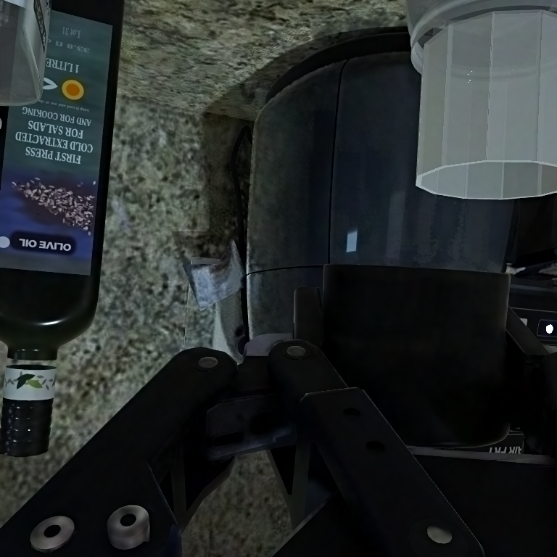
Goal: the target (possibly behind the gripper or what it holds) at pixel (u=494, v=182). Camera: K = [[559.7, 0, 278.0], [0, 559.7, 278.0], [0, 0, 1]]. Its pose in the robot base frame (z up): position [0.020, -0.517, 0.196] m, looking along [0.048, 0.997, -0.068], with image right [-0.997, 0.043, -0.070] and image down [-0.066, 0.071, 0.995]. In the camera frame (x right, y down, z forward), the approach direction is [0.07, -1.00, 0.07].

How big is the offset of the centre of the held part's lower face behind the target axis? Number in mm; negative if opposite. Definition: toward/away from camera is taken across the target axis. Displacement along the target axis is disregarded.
-7
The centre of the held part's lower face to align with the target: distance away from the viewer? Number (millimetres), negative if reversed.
+7
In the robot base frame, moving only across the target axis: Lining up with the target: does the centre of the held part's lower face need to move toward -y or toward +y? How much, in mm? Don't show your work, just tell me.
2 mm +y
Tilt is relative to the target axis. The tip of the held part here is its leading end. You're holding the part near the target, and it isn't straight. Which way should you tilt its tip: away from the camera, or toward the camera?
away
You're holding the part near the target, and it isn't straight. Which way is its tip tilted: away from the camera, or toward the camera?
toward
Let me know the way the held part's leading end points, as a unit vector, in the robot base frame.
[0.01, -0.08, -1.00]
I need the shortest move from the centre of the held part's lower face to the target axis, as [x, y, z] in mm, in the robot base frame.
[-20.2, 1.9, 0.0]
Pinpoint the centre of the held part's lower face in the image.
(414, 268)
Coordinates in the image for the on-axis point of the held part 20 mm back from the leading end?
(410, 345)
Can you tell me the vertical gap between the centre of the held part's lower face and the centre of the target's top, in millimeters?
24
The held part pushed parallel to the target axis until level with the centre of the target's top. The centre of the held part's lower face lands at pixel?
(419, 176)
